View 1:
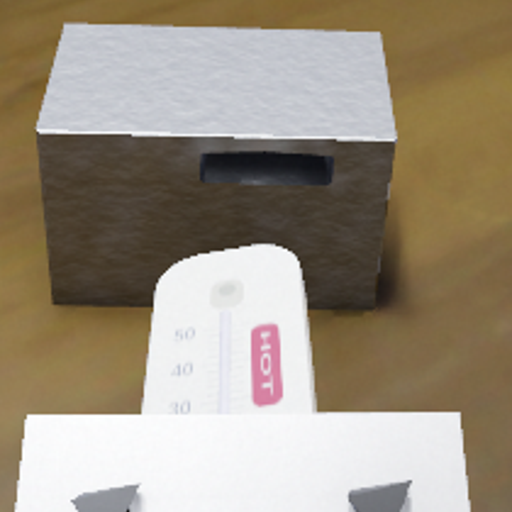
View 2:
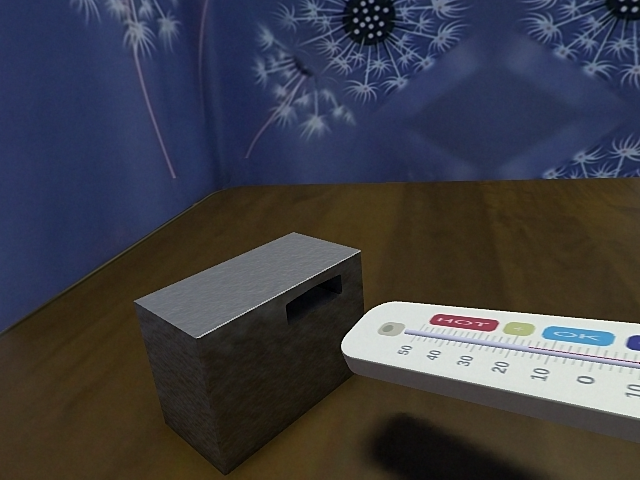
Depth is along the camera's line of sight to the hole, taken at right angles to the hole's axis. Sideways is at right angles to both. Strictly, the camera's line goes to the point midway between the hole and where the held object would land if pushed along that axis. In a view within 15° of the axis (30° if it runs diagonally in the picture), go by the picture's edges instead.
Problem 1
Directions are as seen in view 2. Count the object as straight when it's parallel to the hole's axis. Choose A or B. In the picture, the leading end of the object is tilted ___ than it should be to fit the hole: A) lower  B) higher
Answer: A
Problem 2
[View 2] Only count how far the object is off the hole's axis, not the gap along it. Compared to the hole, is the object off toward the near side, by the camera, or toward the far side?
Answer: Toward the near side, 5 mm.
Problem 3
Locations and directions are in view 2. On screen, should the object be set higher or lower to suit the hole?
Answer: higher
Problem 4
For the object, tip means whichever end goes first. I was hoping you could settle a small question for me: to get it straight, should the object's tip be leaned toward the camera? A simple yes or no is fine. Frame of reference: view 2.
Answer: Yes
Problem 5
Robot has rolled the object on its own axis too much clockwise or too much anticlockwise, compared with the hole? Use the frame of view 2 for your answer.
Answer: anticlockwise
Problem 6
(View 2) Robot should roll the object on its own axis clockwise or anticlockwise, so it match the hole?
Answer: clockwise
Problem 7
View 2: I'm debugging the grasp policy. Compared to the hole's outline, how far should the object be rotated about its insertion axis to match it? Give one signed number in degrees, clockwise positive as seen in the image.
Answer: 11.6°
